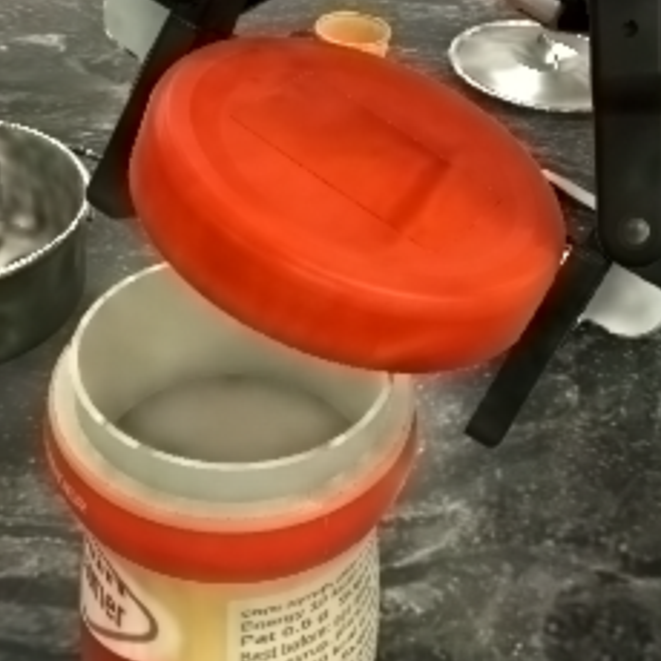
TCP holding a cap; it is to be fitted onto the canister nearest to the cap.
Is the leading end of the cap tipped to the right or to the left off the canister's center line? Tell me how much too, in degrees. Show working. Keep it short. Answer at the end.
Leading end at (342, 216)
10 mm back along its center line: (362, 171)
If it were straight, that would be at (347, 167)
The difference has a component of 15.4 px to the right
At about 5.98 px/mm, that's 15.4 / 5.98 = 2.6 mm
Its top leans asin(2.6 / 10) = 15° that way, so its leading end points to the left
Answer: Left, 15°
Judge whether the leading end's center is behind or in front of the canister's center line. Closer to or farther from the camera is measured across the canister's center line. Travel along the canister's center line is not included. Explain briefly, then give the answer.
Leading end at (342, 216), canister at (235, 348)
Gap along the axis ≈ 37.9 mm
Pushed straight on, it lands at (328, 377)
Its miss has a component of 24.1 px toward the viewer
Scale that way ≈ 3.42 px/mm
Offset = 24.1 / 3.42 = 7.0 mm
Answer: In front
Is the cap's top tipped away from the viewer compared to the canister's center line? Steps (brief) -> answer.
Leading end at (342, 216)
10 mm back along its center line: (362, 171)
If it were straight, that would be at (347, 167)
The difference has a component of 1.0 px toward the viewer
At about 3.2 px/mm, that's 1.0 / 3.2 = 0.3 mm
Its top leans asin(0.3 / 10) = 2° that way, so its leading end points away from the viewer
Answer: No
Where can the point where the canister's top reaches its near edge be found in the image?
(223, 469)
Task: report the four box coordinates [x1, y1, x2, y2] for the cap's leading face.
[129, 91, 537, 375]
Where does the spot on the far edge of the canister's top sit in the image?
(245, 252)
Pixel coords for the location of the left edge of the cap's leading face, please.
(128, 156)
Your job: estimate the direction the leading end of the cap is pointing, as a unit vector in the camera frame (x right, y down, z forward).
[-0.34, 0.71, 0.62]
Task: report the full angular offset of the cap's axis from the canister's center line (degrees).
15°
